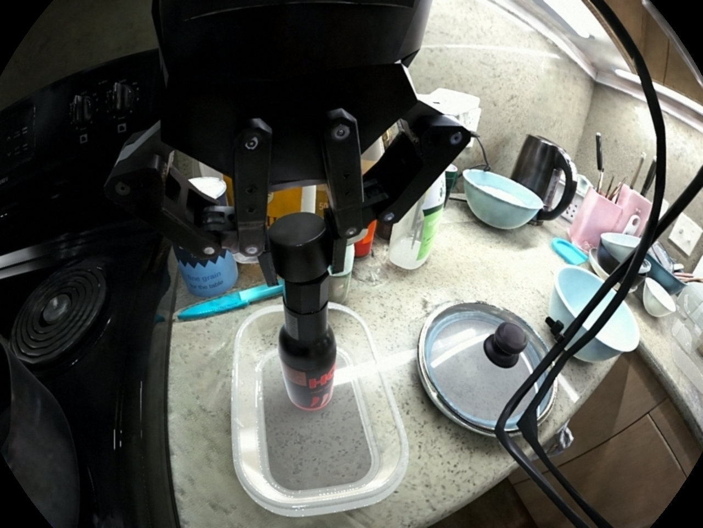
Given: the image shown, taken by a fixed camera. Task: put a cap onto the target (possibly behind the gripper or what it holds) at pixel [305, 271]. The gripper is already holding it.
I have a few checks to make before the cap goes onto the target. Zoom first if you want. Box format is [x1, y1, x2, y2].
[260, 210, 360, 310]
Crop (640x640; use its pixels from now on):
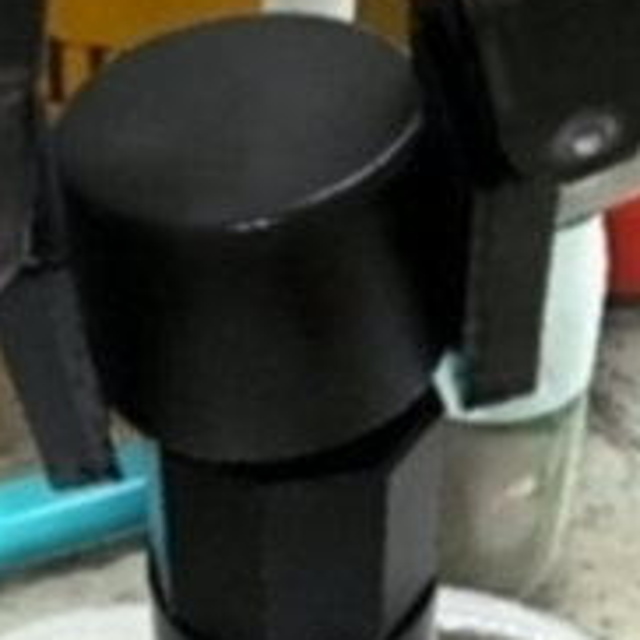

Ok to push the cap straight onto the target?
No. Swing the cap's tail end 7° to the right and 4° further from the camera, pivoting on its bottom. Shift the cap 1.6 mm to the right and 4.6 mm nearer to the camera. Then guide it straight on.
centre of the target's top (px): (290, 390)
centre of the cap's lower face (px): (273, 331)
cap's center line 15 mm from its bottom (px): (254, 205)
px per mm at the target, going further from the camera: 6.9
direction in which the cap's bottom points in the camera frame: [0.00, 0.74, 0.68]
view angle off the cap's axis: 49°
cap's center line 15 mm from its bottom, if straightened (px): (273, 198)
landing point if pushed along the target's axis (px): (273, 359)
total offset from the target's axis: 4.9 mm
